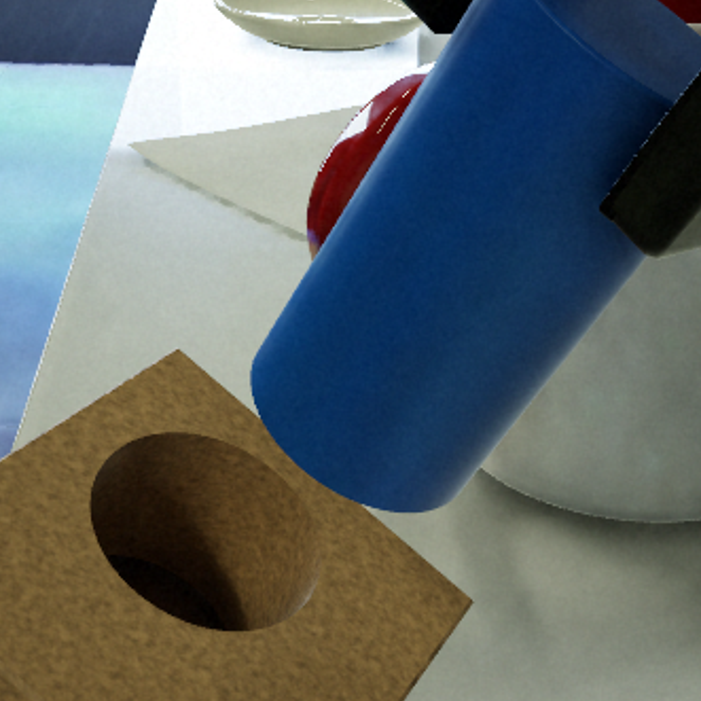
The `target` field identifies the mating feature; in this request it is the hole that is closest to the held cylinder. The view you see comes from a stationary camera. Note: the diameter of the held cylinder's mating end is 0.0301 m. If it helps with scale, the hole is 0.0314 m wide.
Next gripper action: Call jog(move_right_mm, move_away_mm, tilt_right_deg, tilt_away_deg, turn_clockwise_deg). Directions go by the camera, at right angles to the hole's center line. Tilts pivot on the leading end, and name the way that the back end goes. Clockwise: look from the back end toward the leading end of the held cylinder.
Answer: jog(-7.8, -4.3, 0, -1, 0)
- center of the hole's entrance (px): [210, 526]
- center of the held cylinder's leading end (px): [362, 417]
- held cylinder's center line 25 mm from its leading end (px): [467, 270]
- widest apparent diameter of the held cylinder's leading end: 246 px
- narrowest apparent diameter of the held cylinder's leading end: 148 px
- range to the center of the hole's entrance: 16.7 cm
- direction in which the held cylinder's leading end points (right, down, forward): [-0.52, 0.70, 0.49]
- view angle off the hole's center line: 44°
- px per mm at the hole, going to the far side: 5.8
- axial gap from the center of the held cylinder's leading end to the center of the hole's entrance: 2.51 cm
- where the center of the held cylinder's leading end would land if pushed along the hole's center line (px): [274, 539]
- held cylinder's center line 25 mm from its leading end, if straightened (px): [466, 272]
